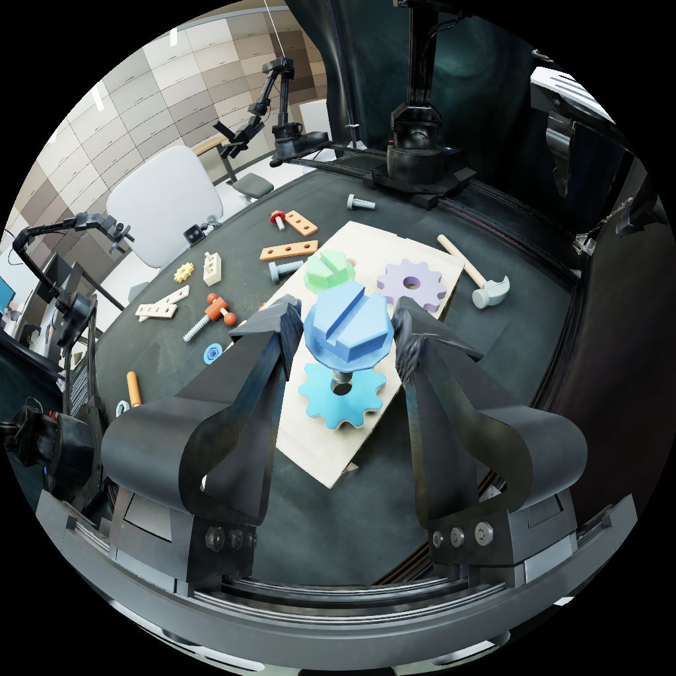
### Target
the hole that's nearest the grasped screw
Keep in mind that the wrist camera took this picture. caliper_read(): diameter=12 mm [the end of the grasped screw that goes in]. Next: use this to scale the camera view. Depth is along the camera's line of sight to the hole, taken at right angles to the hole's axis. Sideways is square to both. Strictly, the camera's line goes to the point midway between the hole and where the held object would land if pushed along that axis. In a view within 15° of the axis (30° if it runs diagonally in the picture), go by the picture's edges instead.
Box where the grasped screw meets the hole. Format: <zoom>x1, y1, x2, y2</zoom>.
<zoom>290, 320, 390, 420</zoom>
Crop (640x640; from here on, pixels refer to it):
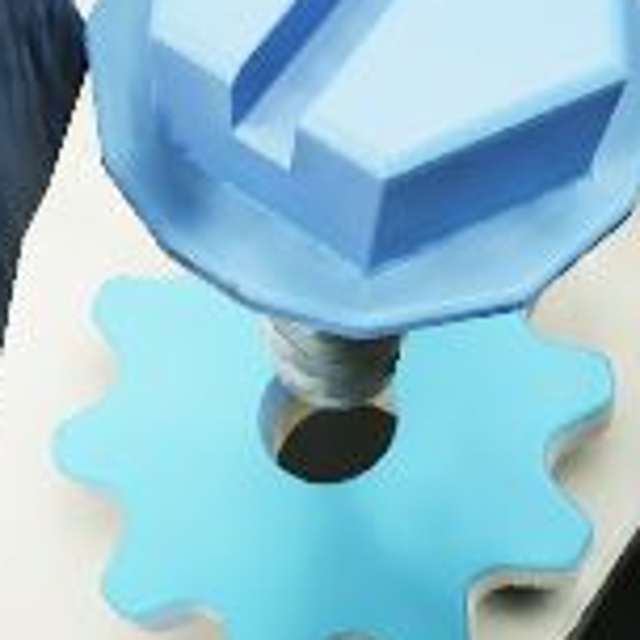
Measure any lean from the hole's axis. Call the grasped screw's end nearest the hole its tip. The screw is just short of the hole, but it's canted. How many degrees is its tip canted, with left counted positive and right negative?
+11°
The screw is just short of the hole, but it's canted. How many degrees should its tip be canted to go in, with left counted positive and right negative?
-11°
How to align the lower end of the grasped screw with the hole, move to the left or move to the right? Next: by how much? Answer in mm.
2.9 mm left
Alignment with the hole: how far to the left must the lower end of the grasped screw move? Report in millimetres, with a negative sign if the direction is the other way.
2.9
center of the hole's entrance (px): (328, 415)
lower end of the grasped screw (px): (335, 351)
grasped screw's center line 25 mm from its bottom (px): (357, 226)
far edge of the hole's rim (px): (302, 354)
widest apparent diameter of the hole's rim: 141 px
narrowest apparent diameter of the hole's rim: 132 px
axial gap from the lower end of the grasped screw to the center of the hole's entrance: 14.3 mm
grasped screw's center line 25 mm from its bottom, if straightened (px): (287, 228)
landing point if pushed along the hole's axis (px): (356, 403)
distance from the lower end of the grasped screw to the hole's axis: 2.9 mm
